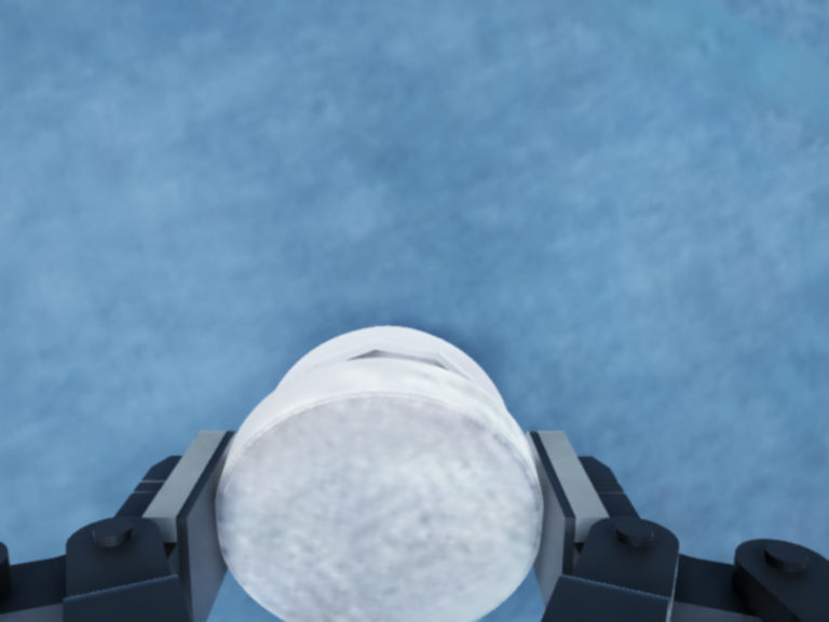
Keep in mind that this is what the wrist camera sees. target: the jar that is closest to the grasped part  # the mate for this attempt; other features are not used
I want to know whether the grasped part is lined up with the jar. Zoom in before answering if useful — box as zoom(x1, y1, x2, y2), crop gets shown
zoom(220, 212, 630, 622)
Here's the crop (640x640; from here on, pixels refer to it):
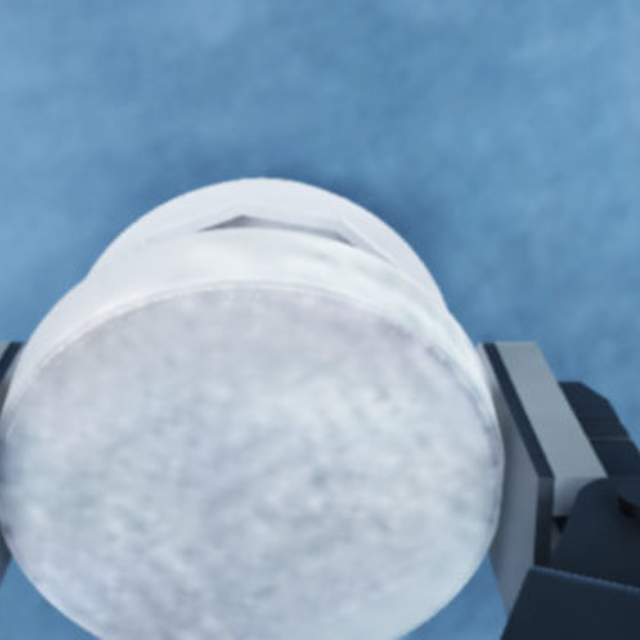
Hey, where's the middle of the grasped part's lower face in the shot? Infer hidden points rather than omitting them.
x=251, y=430
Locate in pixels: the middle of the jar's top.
x=259, y=396
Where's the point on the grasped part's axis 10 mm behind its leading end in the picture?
x=249, y=490
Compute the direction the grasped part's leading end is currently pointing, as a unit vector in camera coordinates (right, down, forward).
[-0.01, -0.45, 0.89]
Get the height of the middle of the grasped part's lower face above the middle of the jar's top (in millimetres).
14.3 mm
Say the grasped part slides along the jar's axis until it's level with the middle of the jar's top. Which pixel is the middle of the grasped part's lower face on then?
x=254, y=395
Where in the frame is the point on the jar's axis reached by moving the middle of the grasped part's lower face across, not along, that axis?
x=257, y=431
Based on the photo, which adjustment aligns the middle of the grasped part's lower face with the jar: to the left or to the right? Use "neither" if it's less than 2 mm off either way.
neither
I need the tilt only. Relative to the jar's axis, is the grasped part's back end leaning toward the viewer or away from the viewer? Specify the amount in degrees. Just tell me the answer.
Away, 22 degrees
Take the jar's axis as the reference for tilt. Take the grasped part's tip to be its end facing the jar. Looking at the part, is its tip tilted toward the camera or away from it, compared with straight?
toward
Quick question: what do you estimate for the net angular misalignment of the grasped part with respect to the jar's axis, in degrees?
22 degrees
